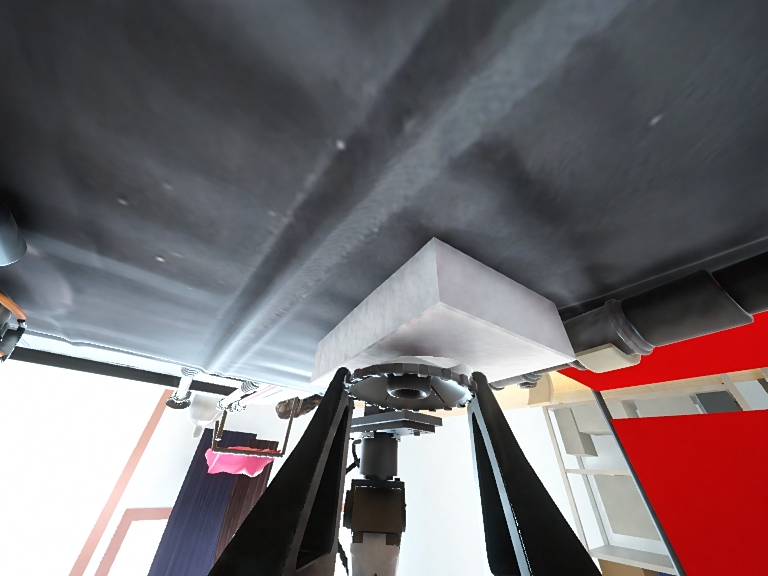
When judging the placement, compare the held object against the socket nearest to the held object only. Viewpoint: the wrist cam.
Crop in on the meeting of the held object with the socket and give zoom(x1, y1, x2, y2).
zoom(260, 220, 500, 460)
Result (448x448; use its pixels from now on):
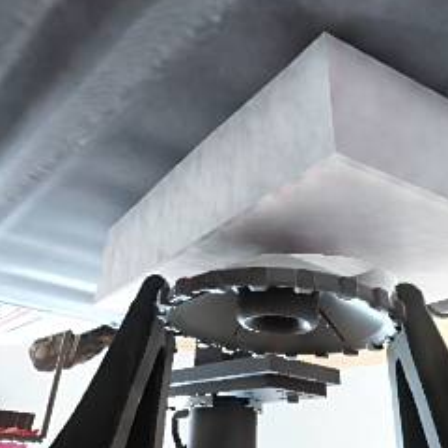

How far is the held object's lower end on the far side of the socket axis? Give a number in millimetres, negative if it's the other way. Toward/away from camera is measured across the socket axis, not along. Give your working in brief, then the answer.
Leading end at (278, 262), socket at (306, 286)
Gap along the axis ≈ 1.2 mm
Pushed straight in, it lands at (278, 257)
Its miss has a component of 28.2 px nearer to the camera
Scale that way ≈ 1.32 px/mm
Offset = 28.2 / 1.32 = 21.4 mm
Answer: -21.4

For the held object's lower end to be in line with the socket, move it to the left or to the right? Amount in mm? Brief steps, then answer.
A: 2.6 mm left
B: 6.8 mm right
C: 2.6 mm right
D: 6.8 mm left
Leading end at (278, 262), socket at (306, 286)
Gap along the axis ≈ 1.2 mm
Pushed straight in, it lands at (278, 257)
Its miss has a component of 27.0 px to the left
Scale that way ≈ 3.99 px/mm
Offset = 27.0 / 3.99 = 6.8 mm
Answer: B

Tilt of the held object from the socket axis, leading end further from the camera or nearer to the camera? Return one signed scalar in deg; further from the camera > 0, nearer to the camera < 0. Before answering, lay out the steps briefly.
If it were straight, the held object would be seen about 70° from end-on
It's seen about 68° from end-on
Its back end leans 70 - 68 = 2° nearer to the camera, so its leading end points further from the camera
Answer: 2

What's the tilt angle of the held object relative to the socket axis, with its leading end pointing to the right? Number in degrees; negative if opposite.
1
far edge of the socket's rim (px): (305, 309)
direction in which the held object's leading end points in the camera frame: [0.07, -0.79, 0.61]
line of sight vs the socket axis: 73°
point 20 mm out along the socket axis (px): (309, 368)
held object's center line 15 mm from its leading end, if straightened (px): (278, 330)
